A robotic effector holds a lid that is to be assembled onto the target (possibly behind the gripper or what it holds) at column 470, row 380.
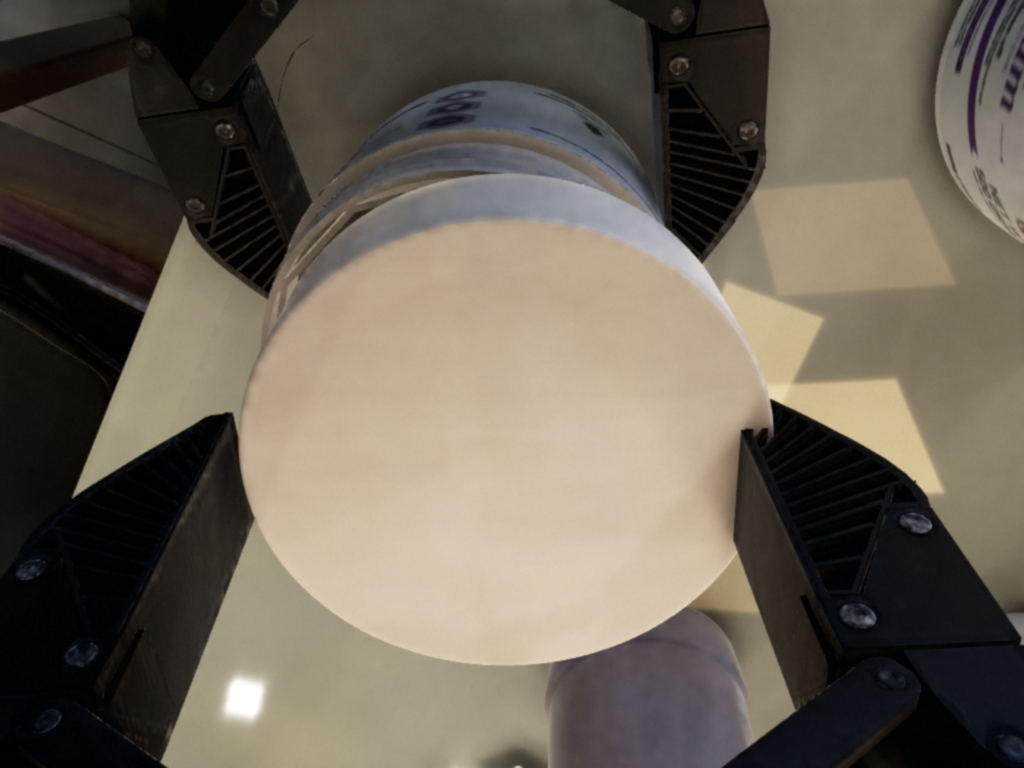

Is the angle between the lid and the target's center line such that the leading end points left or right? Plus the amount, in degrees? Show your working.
Leading end at (506, 405)
20 mm back along its center line: (506, 456)
If it were straight, that would be at (500, 456)
The difference has a component of 6.8 px right
At about 5.11 px/mm, that's 6.8 / 5.11 = 1.3 mm
Its tail end leans asin(1.3 / 20) = 4° that way, so its leading end points left
So: Left, 4°

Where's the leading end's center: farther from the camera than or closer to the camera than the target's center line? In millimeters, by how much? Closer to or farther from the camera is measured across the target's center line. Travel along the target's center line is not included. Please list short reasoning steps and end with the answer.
Leading end at (506, 405), target at (470, 380)
Gap along the axis ≈ 8.4 mm
Pushed straight on, it lands at (508, 386)
Its miss has a component of 0.6 px farther from the camera
Scale that way ≈ 3.91 px/mm
Offset = 0.6 / 3.91 = 0.2 mm
So: Farther, 0.2 mm

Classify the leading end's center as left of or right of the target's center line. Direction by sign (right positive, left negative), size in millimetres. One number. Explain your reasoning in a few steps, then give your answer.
Leading end at (506, 405), target at (470, 380)
Gap along the axis ≈ 8.4 mm
Pushed straight on, it lands at (508, 386)
Its miss has a component of 38.7 px right
Scale that way ≈ 4.47 px/mm
Offset = 38.7 / 4.47 = 8.7 mm
So: 8.7
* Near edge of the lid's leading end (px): (547, 176)
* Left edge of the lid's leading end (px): (269, 374)
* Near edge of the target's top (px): (502, 171)
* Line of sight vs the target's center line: 29°
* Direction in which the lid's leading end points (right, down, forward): [-0.01, -0.48, 0.88]
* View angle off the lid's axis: 30°
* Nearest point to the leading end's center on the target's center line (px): (466, 398)
